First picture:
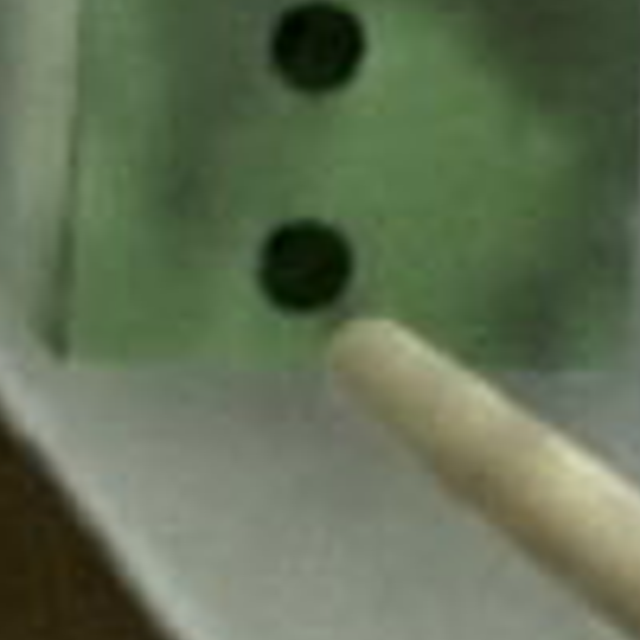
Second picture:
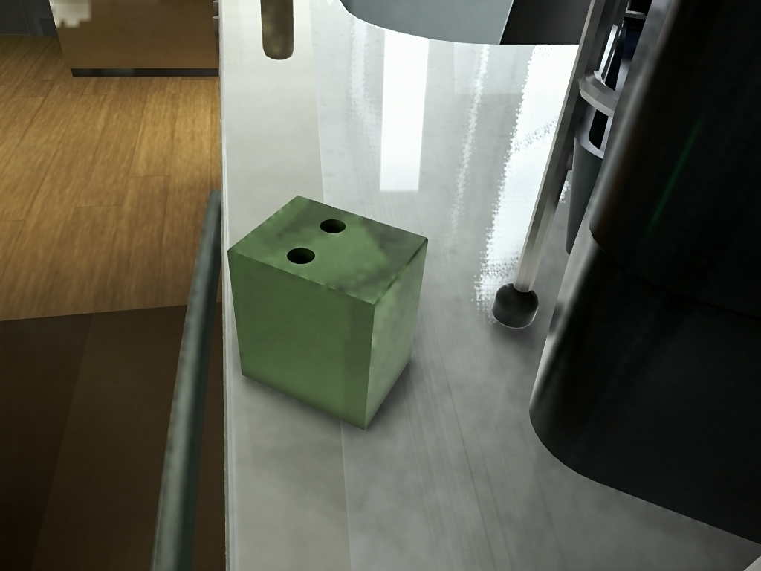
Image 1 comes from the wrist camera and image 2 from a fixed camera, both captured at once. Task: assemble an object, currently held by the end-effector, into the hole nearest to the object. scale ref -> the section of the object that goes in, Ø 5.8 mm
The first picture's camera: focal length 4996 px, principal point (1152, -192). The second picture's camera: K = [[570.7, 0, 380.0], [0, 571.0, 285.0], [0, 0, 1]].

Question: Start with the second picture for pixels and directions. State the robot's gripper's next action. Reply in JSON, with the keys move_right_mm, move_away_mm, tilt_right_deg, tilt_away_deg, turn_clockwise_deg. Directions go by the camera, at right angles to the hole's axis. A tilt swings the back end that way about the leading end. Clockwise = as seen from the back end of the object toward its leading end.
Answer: {"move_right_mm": 3.4, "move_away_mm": -1.9, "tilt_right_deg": -1, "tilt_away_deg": 0, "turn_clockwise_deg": 0}
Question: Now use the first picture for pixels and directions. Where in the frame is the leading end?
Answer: (366, 362)
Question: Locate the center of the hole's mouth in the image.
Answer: (304, 266)
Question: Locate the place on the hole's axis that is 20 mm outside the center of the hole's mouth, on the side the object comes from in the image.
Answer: (355, 304)
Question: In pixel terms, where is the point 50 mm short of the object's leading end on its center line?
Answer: (552, 497)
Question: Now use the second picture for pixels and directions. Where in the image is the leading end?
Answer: (278, 57)
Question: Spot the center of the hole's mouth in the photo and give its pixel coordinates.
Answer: (301, 255)
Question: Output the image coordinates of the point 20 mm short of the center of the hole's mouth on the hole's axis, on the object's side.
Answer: (299, 181)
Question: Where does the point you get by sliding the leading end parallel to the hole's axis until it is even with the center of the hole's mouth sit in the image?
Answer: (286, 251)
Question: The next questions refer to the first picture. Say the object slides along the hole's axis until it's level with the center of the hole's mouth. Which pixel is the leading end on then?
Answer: (248, 269)
